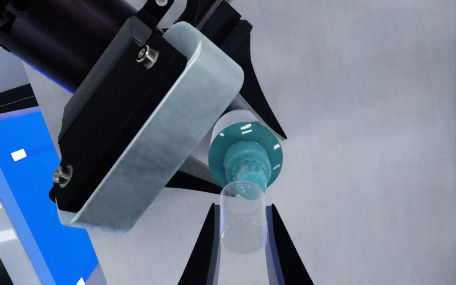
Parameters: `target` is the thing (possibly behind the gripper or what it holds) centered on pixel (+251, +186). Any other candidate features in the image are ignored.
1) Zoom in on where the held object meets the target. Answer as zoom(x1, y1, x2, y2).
zoom(200, 165, 320, 285)
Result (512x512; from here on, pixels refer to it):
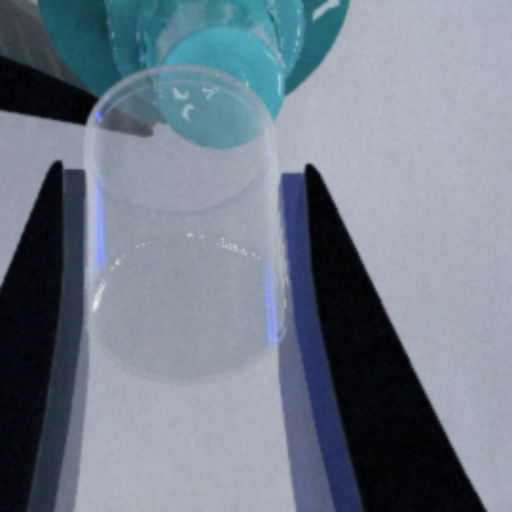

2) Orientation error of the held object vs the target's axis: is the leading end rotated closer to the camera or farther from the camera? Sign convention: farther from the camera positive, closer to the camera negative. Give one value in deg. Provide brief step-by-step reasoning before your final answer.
Leading end at [179, 142]
20 mm back along its center line: [185, 275]
If it were straight, that would be at [188, 225]
The difference has a component of 52.6 px farther from the camera
At about 9.79 px/mm, that's 52.6 / 9.79 = 5.4 mm
Its rear end leans asin(5.4 / 20) = 16° that way, so its leading end points closer to the camera
Answer: -16

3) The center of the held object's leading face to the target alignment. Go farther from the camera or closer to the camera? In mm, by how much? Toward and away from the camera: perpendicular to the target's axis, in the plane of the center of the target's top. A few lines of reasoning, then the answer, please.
Leading end at [179, 142], target at [221, 89]
Gap along the axis ≈ 6.3 mm
Pushed straight on, it lands at [177, 119]
Its miss has a component of 23.0 px farther from the camera
Scale that way ≈ 8.45 px/mm
Offset = 23.0 / 8.45 = 2.7 mm
Answer: 2.7 mm closer

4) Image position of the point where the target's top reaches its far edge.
[230, 151]

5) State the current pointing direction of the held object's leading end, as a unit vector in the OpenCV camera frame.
[0.01, -0.48, 0.88]
